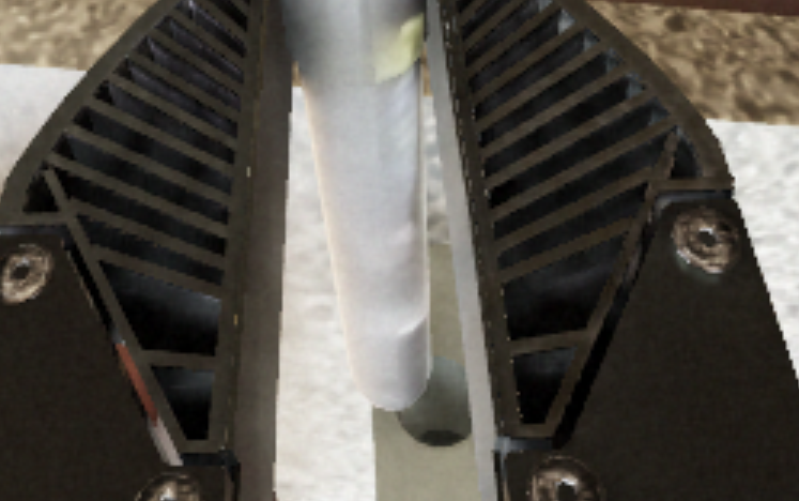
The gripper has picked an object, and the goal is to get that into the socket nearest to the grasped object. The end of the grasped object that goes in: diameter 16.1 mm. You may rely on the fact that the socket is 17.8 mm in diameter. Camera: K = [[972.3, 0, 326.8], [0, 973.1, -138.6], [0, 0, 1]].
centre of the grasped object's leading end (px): (391, 372)
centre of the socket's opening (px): (437, 400)
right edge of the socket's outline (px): (482, 397)
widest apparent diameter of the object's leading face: 78 px
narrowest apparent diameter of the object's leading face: 73 px
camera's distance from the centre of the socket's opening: 22.7 cm
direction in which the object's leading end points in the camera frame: [0.09, 0.78, 0.62]
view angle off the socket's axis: 26 degrees
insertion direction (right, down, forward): [0.09, 0.82, 0.57]
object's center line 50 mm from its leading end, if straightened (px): (374, 216)
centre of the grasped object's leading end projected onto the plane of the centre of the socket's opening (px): (394, 403)
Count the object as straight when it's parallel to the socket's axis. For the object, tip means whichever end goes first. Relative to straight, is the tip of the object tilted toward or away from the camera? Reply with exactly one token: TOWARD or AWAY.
AWAY
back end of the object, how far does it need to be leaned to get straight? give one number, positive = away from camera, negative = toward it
+4°
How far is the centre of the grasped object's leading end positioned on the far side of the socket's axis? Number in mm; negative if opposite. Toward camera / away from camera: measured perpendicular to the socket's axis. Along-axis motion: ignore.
0
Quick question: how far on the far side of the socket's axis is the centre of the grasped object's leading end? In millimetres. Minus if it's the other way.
0
